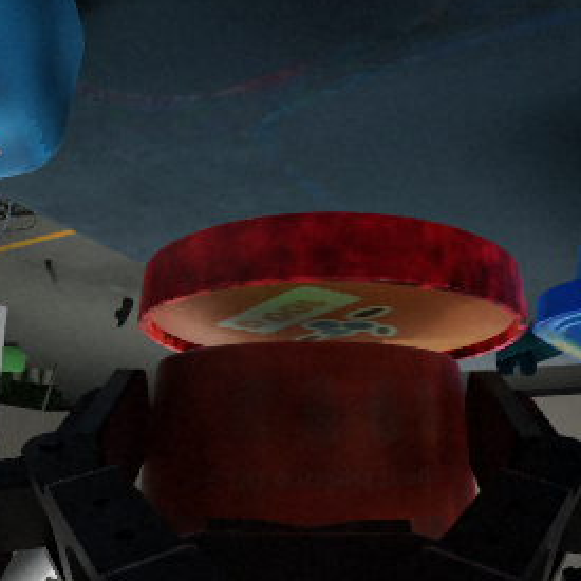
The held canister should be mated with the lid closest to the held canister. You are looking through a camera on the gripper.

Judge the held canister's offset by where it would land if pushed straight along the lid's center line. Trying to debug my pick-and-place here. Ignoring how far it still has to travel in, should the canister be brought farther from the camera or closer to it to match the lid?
Farther

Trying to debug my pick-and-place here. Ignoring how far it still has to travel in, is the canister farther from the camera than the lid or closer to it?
Closer

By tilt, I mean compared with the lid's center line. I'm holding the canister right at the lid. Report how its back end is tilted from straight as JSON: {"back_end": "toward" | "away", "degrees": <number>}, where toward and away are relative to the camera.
{"back_end": "away", "degrees": 2}

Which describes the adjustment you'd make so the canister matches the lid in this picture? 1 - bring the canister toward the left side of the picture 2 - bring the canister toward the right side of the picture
2
